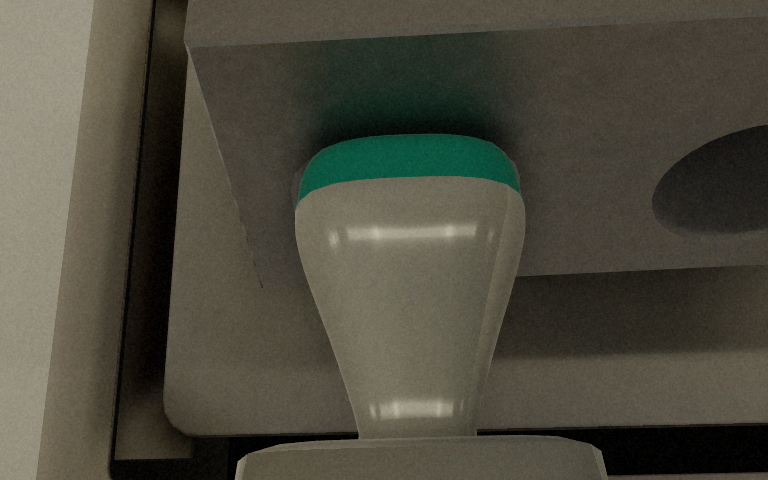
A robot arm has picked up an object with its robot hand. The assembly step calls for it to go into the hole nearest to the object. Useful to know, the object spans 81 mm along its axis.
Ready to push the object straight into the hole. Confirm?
Not yet. Swing the object's rear end 3 deg nearer to the camera, pivoting on its leading end. Shift the object 8.4 mm further from the camera. Then slide it straight in.

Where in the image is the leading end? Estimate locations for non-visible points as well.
(407, 168)

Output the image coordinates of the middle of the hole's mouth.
(406, 205)

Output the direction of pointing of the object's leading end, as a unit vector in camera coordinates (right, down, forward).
[-0.02, -0.87, 0.50]

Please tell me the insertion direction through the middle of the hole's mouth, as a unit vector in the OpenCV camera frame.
[-0.03, -0.84, 0.55]

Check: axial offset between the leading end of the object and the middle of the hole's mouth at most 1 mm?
Yes

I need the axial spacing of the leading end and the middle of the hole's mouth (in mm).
0.3 mm

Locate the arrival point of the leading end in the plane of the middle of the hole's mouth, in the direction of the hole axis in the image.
(407, 166)

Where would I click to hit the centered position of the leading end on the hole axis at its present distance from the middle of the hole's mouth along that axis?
(406, 207)

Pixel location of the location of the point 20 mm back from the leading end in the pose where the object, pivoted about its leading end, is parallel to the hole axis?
(415, 307)
